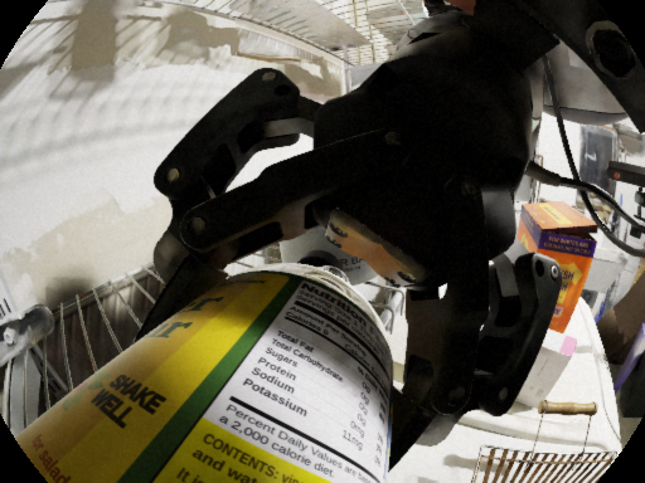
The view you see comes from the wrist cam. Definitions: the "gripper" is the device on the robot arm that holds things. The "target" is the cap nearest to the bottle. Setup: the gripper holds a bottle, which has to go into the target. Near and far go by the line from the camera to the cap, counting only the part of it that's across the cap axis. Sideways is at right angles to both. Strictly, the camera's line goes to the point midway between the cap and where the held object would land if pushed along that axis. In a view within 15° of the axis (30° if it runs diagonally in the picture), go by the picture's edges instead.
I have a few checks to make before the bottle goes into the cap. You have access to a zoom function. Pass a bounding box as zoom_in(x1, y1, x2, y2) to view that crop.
zoom_in(200, 240, 440, 480)
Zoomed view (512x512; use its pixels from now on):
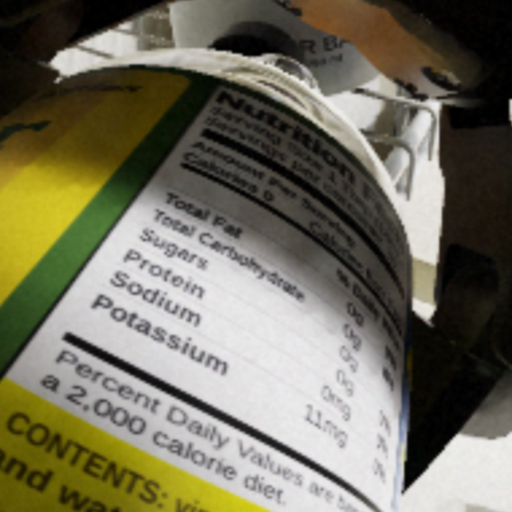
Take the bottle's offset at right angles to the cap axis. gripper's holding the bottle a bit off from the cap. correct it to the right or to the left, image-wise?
to the left
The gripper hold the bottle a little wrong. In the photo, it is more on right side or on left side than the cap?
Right side
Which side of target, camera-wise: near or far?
Near.
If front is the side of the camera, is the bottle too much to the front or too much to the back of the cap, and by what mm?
Too much to the front, 4.1 mm.
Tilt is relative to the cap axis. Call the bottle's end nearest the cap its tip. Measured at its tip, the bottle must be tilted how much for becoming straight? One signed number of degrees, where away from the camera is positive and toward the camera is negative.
-7.4°
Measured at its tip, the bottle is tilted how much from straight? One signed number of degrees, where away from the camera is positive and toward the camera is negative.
+7.4°
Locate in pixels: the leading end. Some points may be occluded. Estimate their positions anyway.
[274, 96]
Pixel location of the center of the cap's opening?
[247, 83]
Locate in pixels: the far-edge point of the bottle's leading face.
[253, 131]
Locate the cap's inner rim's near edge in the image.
[268, 46]
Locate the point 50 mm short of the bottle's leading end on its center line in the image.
[215, 206]
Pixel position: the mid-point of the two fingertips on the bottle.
[66, 438]
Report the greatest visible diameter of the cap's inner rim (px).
99 px
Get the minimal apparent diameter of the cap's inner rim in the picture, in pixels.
80 px
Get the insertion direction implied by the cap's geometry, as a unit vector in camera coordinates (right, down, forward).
[0.29, -0.35, 0.89]
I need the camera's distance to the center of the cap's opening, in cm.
14.8 cm
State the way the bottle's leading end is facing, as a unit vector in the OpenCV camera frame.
[0.24, -0.25, 0.94]
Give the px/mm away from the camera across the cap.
3.0
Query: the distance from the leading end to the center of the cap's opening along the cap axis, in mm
4.8 mm
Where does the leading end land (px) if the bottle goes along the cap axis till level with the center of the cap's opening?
[279, 88]
